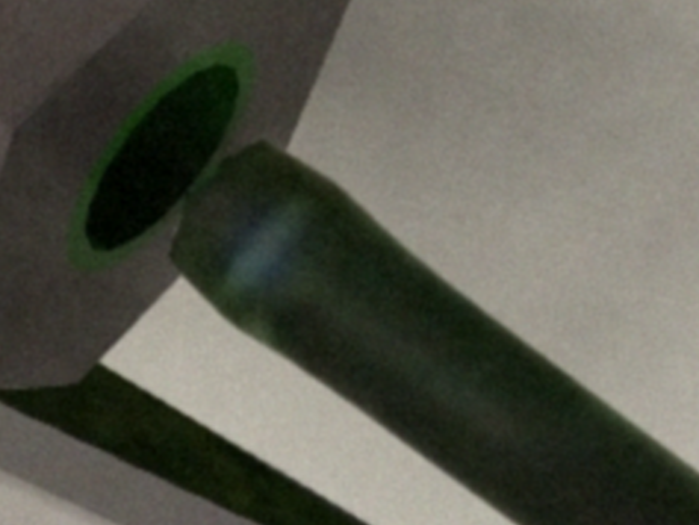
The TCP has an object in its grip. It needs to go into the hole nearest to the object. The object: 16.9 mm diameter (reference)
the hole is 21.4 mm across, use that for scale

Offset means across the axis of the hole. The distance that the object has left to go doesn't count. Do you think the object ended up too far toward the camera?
No
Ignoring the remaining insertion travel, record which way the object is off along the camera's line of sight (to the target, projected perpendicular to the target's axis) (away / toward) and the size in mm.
Away, 7.9 mm
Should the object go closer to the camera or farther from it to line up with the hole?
Closer
